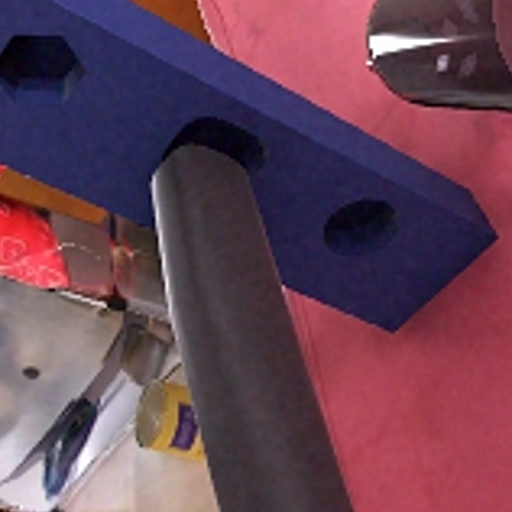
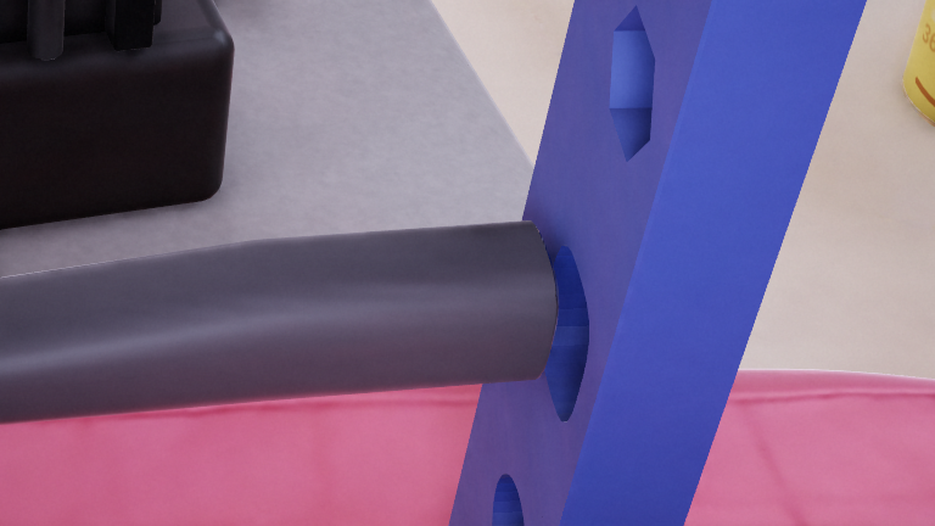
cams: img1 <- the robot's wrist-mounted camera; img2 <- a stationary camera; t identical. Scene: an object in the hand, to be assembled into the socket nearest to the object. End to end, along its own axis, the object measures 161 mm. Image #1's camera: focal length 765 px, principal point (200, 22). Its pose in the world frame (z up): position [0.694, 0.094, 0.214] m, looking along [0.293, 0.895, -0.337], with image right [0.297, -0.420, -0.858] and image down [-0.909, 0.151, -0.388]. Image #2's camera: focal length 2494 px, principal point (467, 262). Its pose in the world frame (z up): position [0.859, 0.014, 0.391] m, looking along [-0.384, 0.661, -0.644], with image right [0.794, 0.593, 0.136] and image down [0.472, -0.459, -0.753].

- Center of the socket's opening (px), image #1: (215, 157)
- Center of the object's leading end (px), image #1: (199, 179)
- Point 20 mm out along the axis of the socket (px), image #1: (225, 209)
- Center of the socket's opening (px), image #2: (564, 334)
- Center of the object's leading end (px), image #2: (536, 300)
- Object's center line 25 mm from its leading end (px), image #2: (387, 310)
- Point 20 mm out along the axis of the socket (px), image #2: (443, 338)
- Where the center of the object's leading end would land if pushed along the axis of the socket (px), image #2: (557, 299)
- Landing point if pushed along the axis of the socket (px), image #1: (198, 170)
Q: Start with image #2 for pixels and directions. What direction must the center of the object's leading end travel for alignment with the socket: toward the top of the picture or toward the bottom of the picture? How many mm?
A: 5.6 mm down
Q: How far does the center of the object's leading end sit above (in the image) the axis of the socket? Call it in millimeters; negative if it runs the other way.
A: 5.6
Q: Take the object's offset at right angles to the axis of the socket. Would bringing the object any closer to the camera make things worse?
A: No
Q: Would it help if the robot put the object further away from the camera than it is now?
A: No
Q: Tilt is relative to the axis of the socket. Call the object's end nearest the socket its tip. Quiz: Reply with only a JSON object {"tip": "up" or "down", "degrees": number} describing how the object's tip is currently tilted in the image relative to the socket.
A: {"tip": "up", "degrees": 2}
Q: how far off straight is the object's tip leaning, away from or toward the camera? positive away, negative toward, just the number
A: +3°
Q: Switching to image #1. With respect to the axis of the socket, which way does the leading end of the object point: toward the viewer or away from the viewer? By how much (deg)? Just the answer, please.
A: 3° away
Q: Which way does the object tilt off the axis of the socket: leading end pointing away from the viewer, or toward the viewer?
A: Away
